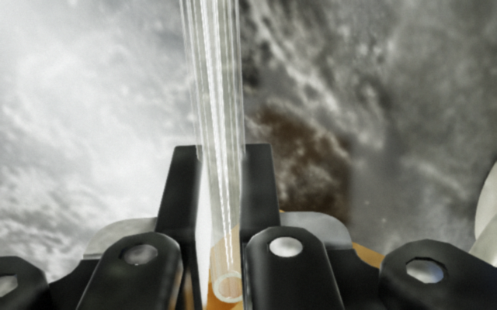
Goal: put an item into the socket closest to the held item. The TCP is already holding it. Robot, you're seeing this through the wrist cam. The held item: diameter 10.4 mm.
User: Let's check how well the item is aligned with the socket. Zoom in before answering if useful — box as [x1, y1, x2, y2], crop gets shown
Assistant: [190, 160, 330, 300]
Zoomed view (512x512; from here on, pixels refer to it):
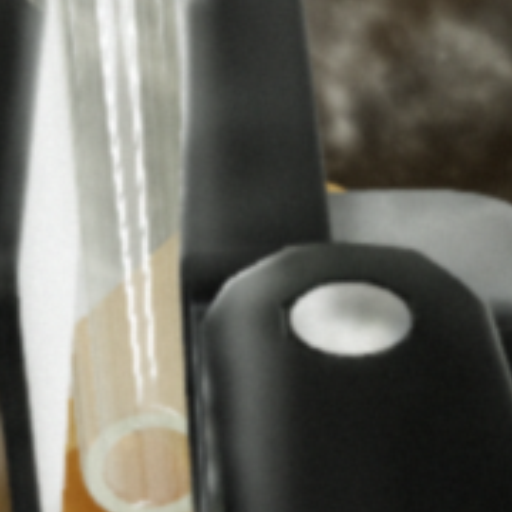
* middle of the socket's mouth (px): [113, 493]
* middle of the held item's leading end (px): [153, 467]
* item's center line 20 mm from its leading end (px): [137, 269]
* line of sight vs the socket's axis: 40°
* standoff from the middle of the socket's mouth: 2.2 mm
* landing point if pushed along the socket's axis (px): [157, 487]

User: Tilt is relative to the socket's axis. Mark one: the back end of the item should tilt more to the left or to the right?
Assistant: left

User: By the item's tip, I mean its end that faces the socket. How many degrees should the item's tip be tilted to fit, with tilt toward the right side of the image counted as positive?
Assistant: 5°
